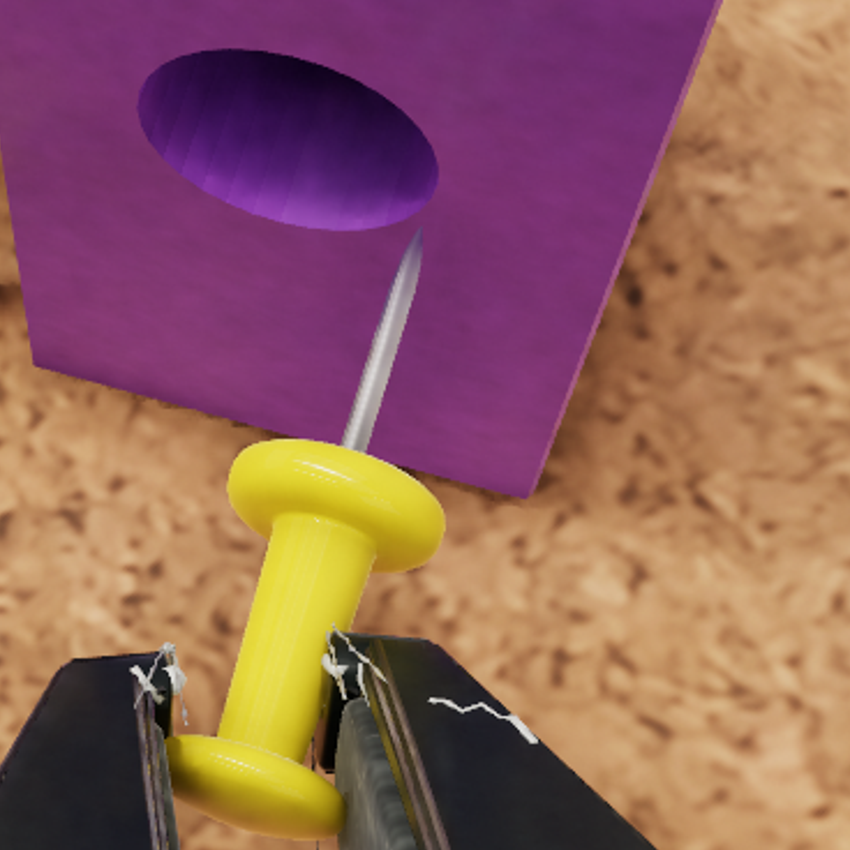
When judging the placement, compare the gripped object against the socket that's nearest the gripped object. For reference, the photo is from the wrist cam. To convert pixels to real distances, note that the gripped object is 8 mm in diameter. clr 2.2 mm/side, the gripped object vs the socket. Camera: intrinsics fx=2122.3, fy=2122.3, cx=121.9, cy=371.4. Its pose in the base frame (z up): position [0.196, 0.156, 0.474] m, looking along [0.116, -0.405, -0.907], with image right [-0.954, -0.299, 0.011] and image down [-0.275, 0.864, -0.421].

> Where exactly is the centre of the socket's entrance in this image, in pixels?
[285, 144]
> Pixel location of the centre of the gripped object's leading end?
[421, 225]
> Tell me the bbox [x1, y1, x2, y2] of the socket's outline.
[136, 50, 438, 230]
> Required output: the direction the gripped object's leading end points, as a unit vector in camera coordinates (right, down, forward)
[0.31, -0.86, 0.39]
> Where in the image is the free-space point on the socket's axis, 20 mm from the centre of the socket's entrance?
[137, 599]
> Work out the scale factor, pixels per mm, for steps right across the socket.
25.1
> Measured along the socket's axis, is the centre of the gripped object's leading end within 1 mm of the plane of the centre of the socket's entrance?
No
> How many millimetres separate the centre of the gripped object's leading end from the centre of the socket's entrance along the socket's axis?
3 mm
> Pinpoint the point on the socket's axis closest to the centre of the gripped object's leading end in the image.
[265, 206]
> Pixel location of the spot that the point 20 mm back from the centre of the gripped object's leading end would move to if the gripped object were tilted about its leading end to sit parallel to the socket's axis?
[281, 711]
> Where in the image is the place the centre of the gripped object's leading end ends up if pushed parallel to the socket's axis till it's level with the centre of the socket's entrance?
[440, 161]
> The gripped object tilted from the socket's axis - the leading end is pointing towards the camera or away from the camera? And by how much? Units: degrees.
Towards, 1 degree
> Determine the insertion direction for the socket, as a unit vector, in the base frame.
[0.00, -1.00, 0.00]
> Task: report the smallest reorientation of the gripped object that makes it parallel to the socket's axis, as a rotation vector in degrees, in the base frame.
[1, 0, 1]
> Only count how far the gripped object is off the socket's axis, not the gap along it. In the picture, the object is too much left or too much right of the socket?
Too much right
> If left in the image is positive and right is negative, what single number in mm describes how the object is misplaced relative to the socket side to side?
-6 mm
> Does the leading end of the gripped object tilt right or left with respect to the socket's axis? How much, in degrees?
Right, 1 degree
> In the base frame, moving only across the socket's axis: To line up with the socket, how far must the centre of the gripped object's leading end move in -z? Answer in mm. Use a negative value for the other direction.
2
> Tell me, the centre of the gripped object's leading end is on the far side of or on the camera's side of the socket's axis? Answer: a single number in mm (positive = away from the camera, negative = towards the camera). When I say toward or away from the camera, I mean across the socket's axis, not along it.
-2
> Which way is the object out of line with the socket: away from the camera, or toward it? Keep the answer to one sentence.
It is out of line toward the camera.
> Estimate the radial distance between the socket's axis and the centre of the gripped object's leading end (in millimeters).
6 mm
